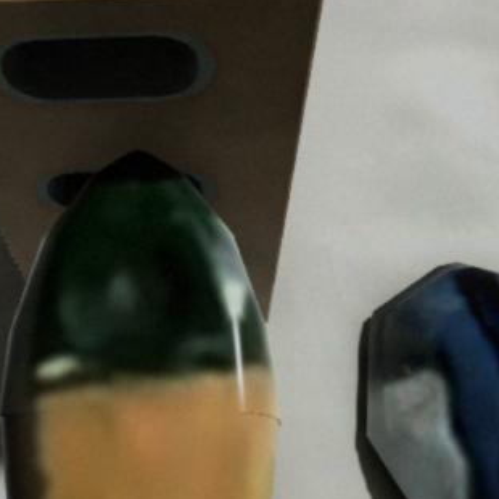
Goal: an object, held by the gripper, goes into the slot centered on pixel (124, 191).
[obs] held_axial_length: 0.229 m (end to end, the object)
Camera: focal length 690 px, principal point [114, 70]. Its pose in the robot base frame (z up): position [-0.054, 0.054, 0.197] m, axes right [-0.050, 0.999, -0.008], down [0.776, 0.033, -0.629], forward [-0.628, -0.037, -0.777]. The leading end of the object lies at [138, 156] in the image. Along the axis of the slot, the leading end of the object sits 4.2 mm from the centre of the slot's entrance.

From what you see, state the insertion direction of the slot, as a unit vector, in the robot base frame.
[-1.00, 0.00, 0.00]
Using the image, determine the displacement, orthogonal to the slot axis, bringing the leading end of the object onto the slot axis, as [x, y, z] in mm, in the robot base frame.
[0.0, -2.5, -19.8]
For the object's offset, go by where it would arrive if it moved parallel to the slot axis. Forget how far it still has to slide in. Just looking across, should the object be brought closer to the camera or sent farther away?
farther away
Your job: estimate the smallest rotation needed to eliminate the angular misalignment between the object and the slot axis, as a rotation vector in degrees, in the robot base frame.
[0, -1, -1]
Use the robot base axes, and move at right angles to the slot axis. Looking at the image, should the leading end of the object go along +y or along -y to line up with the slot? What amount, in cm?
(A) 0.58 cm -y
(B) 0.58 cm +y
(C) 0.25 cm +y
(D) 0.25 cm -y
D
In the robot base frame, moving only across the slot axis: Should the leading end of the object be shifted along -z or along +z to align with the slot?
-z
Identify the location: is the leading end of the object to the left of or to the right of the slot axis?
right
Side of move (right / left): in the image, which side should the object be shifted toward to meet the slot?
Left
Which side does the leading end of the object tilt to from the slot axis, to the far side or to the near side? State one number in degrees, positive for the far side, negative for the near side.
-1
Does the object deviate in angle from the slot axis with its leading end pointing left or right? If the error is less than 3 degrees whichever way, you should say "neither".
neither
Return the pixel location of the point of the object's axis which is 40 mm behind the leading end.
[137, 413]
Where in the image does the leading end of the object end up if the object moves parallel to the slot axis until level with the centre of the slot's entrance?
[138, 135]
